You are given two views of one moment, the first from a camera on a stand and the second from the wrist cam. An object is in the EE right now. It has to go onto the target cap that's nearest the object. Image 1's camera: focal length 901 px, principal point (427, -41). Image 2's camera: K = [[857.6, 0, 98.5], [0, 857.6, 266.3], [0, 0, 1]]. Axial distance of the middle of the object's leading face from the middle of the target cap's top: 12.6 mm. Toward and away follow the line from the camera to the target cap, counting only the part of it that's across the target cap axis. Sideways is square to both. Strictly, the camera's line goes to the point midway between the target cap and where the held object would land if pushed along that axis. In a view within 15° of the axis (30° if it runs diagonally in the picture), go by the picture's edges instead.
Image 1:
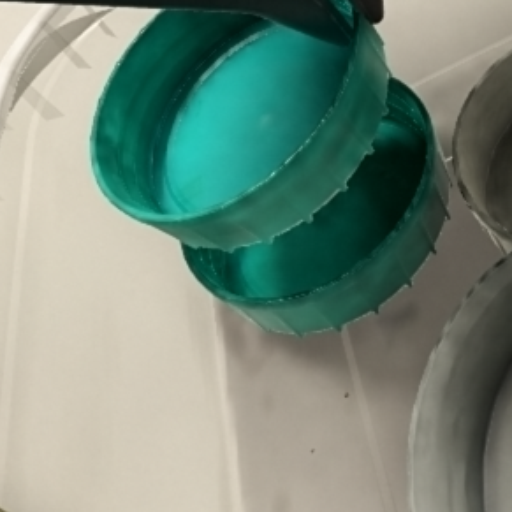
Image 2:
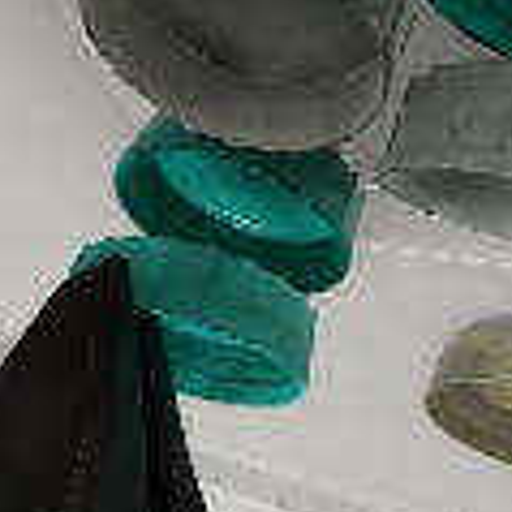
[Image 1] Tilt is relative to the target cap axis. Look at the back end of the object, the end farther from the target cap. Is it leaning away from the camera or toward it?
Toward it

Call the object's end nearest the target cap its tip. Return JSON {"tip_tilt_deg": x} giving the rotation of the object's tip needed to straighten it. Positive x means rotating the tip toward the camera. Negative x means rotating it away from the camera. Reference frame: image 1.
{"tip_tilt_deg": 5}
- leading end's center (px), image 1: (267, 118)
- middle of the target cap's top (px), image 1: (304, 172)
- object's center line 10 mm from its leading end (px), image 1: (228, 81)
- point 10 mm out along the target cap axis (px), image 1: (276, 130)
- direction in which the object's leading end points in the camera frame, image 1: [0.40, 0.62, 0.68]
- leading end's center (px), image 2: (194, 290)
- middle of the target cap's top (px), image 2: (225, 227)
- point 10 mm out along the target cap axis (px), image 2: (201, 277)
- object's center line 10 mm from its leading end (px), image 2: (178, 348)
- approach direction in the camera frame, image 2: [0.44, -0.82, 0.37]
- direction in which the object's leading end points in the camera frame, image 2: [0.29, -0.89, 0.35]
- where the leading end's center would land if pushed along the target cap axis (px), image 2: (224, 227)
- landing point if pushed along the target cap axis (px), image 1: (303, 172)
